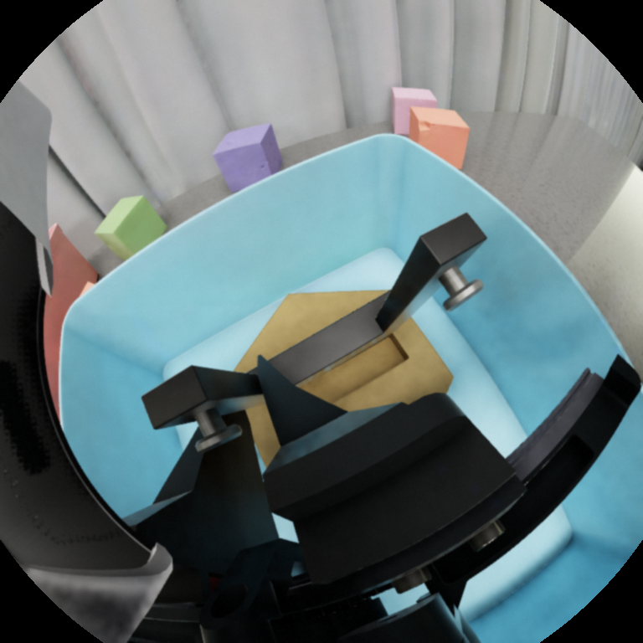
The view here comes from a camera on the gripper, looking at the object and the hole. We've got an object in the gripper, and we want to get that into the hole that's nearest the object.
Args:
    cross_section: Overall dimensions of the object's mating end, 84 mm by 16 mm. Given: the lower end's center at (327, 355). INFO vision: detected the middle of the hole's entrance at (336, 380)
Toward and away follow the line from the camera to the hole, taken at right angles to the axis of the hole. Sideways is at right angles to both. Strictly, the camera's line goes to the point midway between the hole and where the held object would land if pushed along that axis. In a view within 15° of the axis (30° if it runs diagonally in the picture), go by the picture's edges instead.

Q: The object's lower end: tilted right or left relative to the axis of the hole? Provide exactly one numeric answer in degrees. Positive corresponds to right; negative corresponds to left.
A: 0
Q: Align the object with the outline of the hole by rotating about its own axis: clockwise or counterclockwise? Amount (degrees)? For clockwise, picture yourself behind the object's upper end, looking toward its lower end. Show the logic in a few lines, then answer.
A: Across its lower end, its midline runs from (265, 390) to (389, 318)
Matched to the hole, that would run from (264, 389) to (389, 319)
So it's rolled about 1° counterclockwise
=> Clockwise, 1 deg
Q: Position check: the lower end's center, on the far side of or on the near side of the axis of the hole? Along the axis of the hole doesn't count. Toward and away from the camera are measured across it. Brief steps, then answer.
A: Lower end at (327, 355), hole at (336, 380)
Gap along the axis ≈ 10.7 mm
Pushed straight in, it lands at (330, 360)
Its miss has a component of 20.8 px to the far side
Scale that way ≈ 1.59 px/mm
Offset = 20.8 / 1.59 = 13.1 mm
=> Far side
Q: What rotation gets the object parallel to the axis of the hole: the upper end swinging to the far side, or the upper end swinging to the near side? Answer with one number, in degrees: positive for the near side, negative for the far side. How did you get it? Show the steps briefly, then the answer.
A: If it were straight, the object would be seen about 20° from end-on
It's seen about 6° from end-on
Its upper end leans 20 - 6 = 14° to the near side, so its lower end points to the far side
=> -14
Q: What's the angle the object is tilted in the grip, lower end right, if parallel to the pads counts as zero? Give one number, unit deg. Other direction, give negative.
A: 0
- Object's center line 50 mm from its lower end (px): (323, 341)
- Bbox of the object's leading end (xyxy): [258, 307, 396, 402]
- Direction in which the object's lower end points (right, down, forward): [0.06, 0.23, 0.97]
